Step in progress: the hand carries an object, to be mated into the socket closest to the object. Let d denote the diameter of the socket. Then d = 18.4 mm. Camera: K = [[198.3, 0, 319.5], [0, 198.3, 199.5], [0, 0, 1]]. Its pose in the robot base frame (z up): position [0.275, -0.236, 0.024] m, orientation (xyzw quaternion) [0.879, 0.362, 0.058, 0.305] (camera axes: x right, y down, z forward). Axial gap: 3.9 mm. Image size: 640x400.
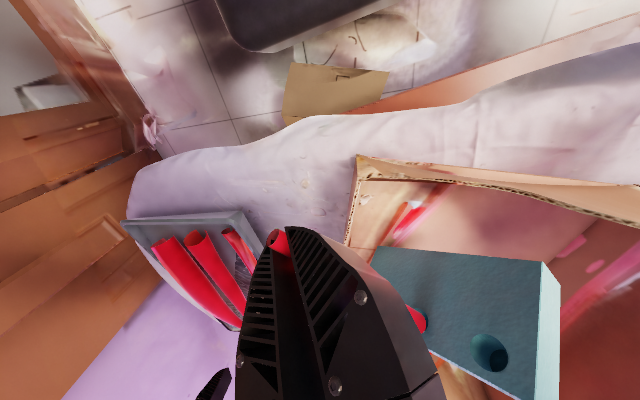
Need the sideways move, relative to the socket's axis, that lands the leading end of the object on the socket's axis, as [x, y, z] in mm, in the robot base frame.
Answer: [0.0, -0.1, -2.9]
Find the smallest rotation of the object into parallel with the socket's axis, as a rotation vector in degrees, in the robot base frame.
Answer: [0, -7, 4]
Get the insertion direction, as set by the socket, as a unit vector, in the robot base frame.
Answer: [1.00, 0.00, 0.00]
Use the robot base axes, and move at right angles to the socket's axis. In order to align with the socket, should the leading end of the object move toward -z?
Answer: Yes
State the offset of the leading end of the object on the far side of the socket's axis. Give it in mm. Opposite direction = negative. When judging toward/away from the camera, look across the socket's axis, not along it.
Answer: -2.1
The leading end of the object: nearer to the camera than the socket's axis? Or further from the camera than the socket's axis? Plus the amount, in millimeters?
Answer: 2.1 mm nearer
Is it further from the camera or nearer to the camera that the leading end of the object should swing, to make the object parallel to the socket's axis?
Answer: Nearer
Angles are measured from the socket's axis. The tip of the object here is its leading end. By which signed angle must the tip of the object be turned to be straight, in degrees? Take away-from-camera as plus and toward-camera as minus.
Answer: -7.8°
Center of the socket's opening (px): (416, 320)
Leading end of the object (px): (414, 322)
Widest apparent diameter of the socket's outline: 26 px
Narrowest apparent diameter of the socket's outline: 22 px
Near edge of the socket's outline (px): (427, 327)
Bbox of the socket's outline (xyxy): [406, 308, 428, 334]
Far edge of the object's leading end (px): (405, 316)
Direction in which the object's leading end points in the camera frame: [0.69, 0.57, 0.45]
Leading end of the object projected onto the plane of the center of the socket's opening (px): (417, 324)
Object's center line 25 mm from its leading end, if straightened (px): (394, 308)
